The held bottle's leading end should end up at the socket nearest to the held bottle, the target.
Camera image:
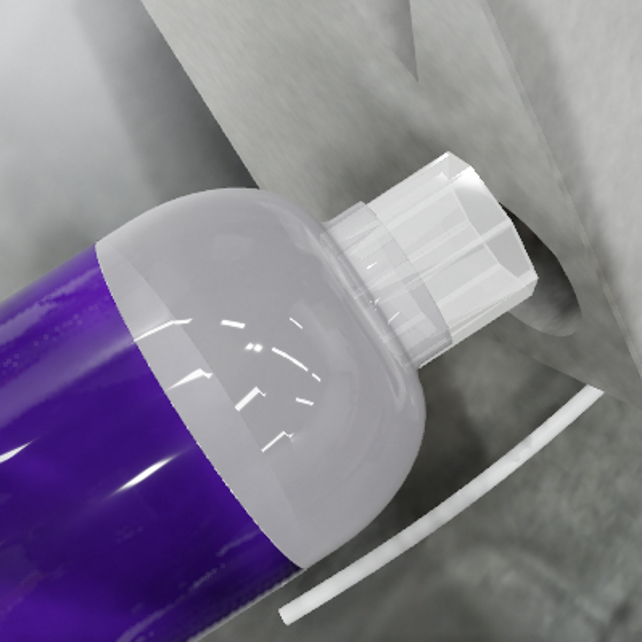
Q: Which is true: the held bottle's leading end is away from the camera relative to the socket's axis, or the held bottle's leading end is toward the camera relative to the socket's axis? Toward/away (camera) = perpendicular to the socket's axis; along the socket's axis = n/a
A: toward

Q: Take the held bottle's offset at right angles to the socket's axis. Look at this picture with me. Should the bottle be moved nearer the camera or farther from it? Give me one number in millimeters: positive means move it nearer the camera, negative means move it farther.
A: -11.4 mm

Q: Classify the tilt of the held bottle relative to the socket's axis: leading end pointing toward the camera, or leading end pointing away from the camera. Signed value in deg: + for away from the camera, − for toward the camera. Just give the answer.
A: -11.0

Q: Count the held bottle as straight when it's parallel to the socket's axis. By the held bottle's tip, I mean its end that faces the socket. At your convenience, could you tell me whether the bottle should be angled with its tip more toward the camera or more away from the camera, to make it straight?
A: Away

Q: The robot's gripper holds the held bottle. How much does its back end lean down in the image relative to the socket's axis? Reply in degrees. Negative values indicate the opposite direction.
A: -8.4

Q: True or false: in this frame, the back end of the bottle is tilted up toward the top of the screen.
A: True

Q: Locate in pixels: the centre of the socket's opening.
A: [507, 263]

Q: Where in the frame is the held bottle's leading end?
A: [487, 221]

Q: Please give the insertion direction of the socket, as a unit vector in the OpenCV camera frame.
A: [0.74, -0.63, 0.24]

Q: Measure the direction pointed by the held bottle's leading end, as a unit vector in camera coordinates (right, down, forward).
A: [0.84, -0.54, 0.04]

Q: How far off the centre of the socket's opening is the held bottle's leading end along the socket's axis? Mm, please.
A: 3.0 mm

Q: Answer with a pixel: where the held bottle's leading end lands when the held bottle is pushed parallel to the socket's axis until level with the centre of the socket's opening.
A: [504, 207]

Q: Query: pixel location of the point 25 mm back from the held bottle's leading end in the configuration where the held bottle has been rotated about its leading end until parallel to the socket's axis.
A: [340, 349]
